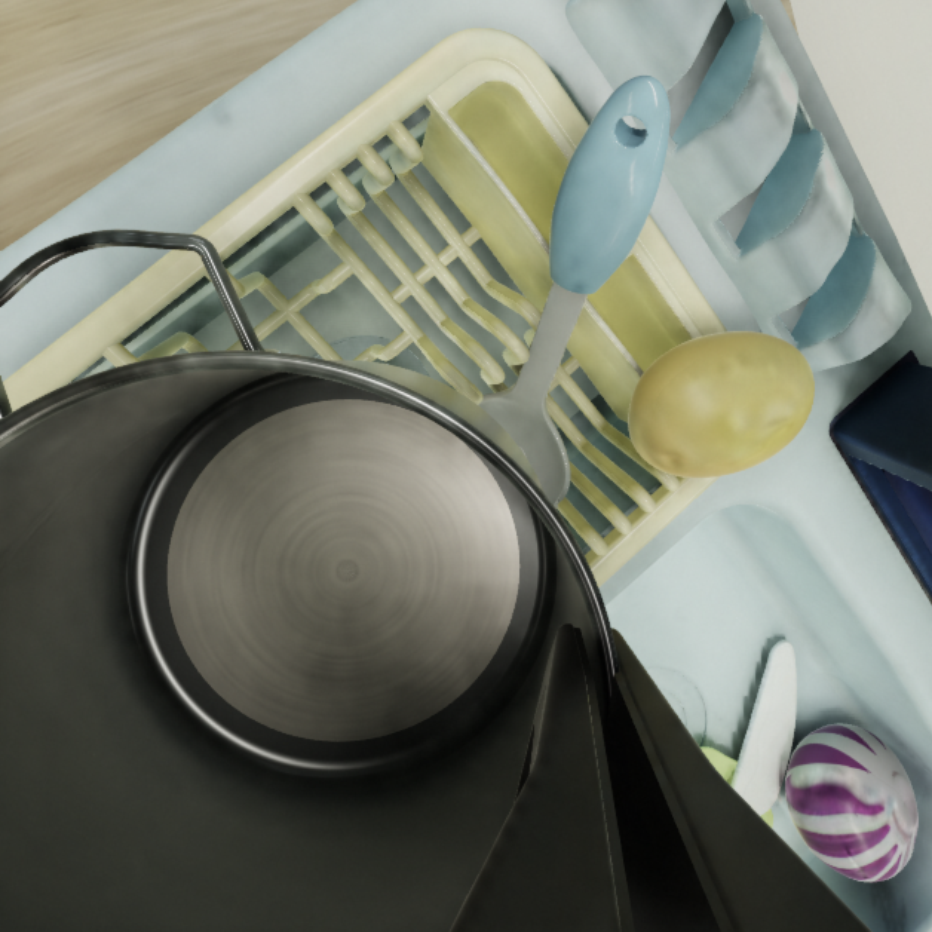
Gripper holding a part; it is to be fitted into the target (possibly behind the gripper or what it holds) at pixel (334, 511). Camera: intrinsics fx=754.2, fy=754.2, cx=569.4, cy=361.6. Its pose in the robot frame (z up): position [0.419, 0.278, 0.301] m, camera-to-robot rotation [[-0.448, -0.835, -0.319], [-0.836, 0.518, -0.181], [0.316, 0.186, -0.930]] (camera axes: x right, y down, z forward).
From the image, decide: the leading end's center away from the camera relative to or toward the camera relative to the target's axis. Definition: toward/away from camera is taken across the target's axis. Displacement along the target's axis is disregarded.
away
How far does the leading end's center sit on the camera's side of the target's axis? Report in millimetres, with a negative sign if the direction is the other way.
-8
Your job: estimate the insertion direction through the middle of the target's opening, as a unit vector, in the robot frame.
[0.00, 0.00, -1.00]
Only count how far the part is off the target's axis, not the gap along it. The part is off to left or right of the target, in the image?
Right
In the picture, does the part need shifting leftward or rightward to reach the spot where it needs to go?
It needs shifting leftward.
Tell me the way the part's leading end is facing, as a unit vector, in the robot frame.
[-0.26, -0.10, -0.96]
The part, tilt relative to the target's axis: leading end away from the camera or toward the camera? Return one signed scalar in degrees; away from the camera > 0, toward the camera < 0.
10.9
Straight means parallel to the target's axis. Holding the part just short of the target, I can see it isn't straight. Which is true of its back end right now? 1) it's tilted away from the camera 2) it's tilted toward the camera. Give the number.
2
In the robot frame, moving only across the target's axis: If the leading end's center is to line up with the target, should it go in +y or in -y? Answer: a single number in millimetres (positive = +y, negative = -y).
-2
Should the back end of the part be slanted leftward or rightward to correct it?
It should be slanted rightward.
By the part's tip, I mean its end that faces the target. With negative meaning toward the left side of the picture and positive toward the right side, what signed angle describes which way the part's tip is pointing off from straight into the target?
+12.0°
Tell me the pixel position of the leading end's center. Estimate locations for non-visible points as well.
(348, 570)
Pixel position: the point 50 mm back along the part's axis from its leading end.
(285, 665)
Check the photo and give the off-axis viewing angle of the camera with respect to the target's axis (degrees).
21.5°
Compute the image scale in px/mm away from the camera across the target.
4.1
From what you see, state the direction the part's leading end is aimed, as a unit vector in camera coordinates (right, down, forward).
[-0.10, -0.01, 0.99]
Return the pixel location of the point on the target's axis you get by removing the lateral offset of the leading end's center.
(336, 538)
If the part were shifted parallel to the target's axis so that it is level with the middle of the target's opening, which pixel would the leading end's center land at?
(345, 541)
